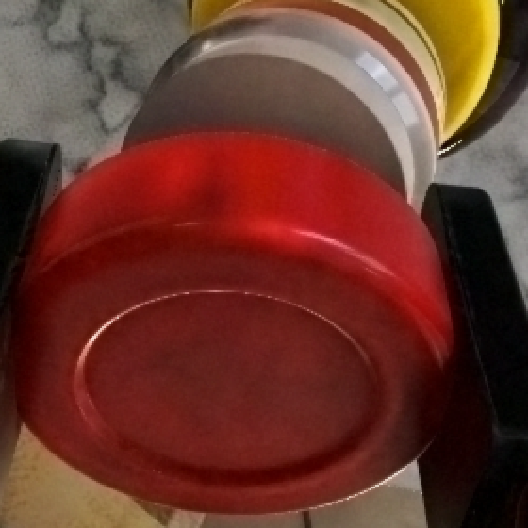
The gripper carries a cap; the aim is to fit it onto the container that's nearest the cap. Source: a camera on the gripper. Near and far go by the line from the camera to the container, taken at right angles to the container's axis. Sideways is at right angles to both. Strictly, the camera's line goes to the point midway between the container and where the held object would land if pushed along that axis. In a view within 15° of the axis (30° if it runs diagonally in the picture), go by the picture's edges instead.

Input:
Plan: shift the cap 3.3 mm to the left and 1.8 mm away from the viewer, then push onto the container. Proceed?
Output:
No. Swing the cap's back end 18° to the left and 14° toward the viewer, pivoting on its leading end. Then make that move, and push it straight on.
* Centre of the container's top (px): (256, 197)
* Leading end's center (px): (234, 291)
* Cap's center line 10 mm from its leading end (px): (228, 367)
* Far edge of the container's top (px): (191, 309)
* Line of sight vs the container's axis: 25°
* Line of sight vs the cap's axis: 48°

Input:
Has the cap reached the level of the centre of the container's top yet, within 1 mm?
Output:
No
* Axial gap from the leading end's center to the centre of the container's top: 27.4 mm
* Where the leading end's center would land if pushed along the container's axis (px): (284, 199)
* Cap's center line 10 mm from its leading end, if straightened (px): (209, 337)
